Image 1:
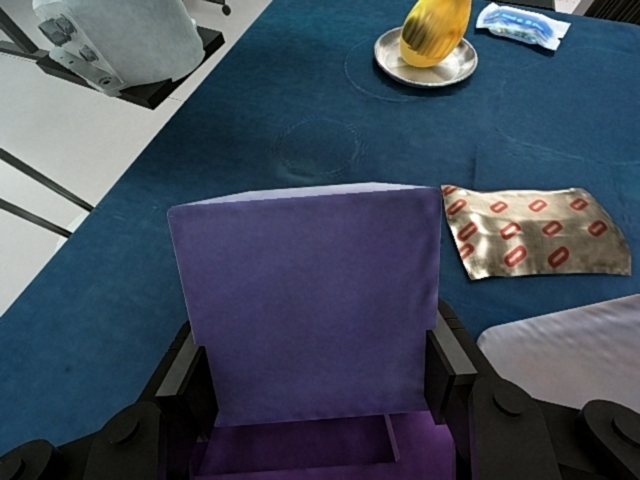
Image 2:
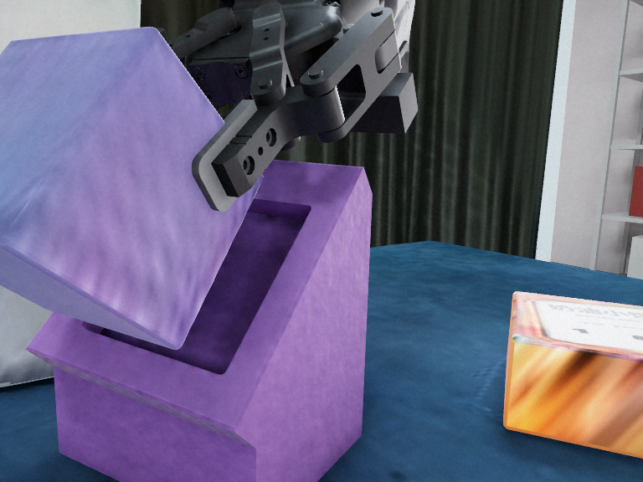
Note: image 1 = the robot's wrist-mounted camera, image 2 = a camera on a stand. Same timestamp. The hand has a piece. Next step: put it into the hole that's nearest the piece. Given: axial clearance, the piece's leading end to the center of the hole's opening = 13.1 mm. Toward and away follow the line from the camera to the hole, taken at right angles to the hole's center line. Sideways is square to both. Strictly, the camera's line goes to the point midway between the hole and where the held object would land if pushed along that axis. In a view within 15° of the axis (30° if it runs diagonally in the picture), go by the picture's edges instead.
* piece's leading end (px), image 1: [320, 346]
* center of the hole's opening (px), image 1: [298, 371]
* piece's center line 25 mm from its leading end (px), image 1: [316, 296]
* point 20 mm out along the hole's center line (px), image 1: [293, 337]
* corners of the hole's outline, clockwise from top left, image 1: [243, 323], [361, 314], [401, 461], [181, 477]
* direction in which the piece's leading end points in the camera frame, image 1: [0.07, 0.97, 0.25]
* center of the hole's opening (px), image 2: [197, 266]
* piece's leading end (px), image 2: [157, 244]
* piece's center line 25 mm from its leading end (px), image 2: [114, 208]
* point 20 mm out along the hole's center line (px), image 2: [171, 235]
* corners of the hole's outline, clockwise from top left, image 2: [178, 188], [313, 206], [223, 376], [79, 327]
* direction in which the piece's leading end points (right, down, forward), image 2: [0.35, 0.51, 0.79]
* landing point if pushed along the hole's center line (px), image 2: [174, 263]
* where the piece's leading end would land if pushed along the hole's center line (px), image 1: [322, 367]
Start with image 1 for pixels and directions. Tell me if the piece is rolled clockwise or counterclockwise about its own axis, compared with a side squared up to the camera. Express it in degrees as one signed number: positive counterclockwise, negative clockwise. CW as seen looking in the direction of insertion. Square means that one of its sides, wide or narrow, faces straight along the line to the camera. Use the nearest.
-2
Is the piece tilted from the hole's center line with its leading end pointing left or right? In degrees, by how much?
left, 2°
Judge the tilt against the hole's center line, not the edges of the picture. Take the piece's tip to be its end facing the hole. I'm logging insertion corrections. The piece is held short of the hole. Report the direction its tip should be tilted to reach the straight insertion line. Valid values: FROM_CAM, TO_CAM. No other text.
FROM_CAM
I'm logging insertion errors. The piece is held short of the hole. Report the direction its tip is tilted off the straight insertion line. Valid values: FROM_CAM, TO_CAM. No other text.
TO_CAM
